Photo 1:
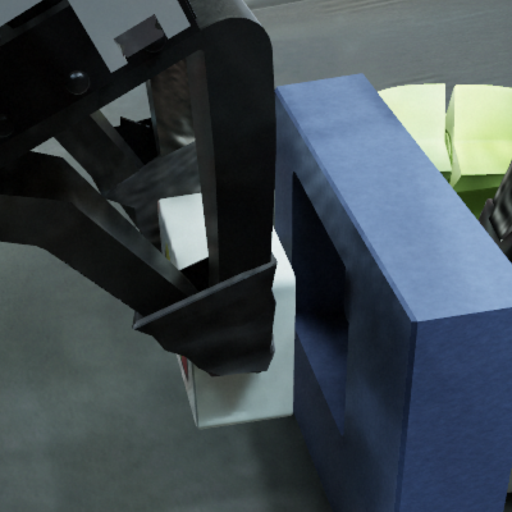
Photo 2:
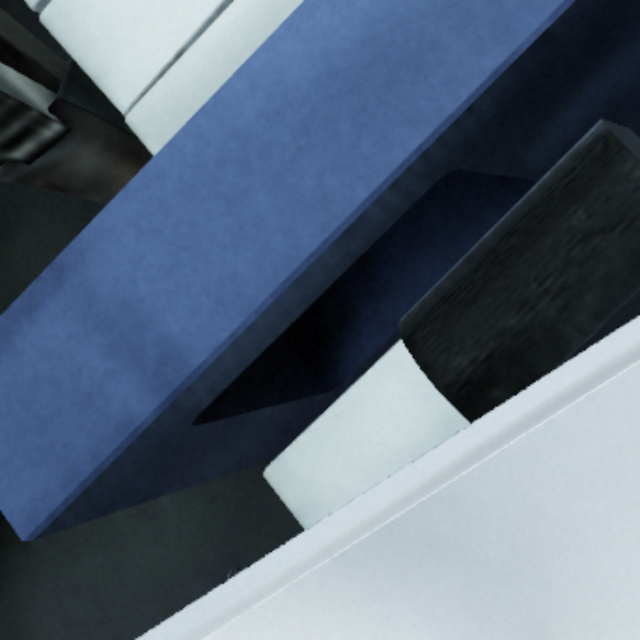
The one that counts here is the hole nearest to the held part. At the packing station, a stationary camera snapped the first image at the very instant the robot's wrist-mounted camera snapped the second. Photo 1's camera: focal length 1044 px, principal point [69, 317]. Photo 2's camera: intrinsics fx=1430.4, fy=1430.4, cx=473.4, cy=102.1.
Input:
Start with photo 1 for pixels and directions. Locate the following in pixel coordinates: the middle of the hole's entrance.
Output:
[317, 301]
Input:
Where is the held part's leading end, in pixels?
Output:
[273, 298]
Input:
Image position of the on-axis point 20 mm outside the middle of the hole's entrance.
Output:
[226, 315]
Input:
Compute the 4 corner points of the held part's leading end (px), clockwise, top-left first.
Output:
[253, 181], [296, 273], [293, 419], [254, 318]
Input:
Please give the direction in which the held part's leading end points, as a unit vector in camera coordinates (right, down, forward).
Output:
[0.99, -0.14, 0.00]
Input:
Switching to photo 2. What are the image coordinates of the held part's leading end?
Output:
[430, 353]
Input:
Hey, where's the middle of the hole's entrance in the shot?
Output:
[385, 293]
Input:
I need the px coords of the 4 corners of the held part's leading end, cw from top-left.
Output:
[255, 476], [489, 250], [577, 249], [383, 433]
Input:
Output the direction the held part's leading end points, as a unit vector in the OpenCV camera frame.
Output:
[-0.64, -0.71, 0.29]
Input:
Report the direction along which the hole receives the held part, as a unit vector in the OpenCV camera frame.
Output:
[-0.65, -0.71, 0.27]
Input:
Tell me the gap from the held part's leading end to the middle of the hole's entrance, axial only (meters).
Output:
0.0099
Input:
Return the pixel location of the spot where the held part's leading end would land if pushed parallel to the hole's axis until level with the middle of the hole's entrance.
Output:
[378, 292]
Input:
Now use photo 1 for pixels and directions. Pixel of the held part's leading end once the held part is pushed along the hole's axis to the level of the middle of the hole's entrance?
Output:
[318, 291]
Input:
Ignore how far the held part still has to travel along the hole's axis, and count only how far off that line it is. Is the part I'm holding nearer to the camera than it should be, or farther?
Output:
It's nearer than it should be.
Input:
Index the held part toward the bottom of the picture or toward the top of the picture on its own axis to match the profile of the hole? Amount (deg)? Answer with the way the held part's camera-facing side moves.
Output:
1° down
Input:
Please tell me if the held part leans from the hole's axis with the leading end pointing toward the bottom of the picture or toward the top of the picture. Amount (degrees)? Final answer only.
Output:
1° down
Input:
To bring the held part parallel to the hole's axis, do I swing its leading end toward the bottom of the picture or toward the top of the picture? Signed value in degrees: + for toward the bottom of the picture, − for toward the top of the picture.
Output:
-1
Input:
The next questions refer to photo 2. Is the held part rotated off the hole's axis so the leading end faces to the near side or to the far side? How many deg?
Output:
1° to the far side
